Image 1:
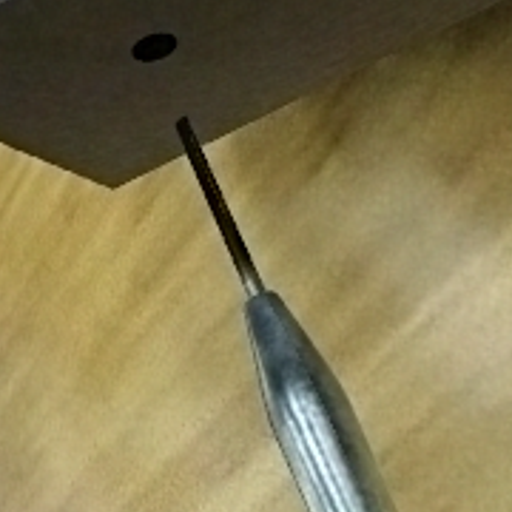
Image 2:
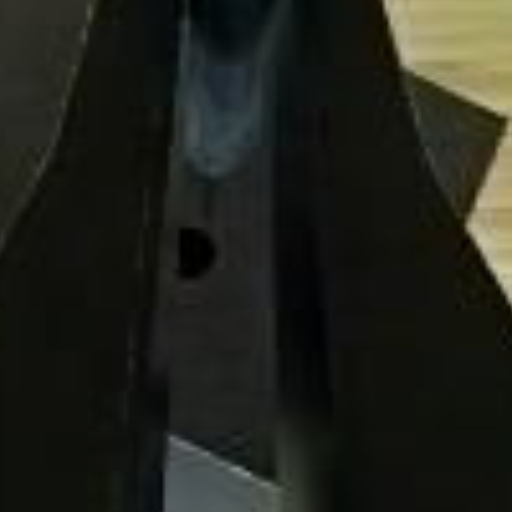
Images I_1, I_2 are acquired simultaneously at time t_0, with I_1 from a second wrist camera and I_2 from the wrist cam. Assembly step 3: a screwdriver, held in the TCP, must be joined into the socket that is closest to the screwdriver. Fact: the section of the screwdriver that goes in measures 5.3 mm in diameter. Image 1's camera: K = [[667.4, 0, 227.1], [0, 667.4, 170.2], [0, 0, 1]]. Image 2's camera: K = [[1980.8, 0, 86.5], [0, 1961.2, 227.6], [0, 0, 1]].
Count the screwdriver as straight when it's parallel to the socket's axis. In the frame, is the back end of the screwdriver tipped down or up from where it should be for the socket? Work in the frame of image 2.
down
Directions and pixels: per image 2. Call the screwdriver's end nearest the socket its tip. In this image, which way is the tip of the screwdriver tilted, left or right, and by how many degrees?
Right, 11 degrees
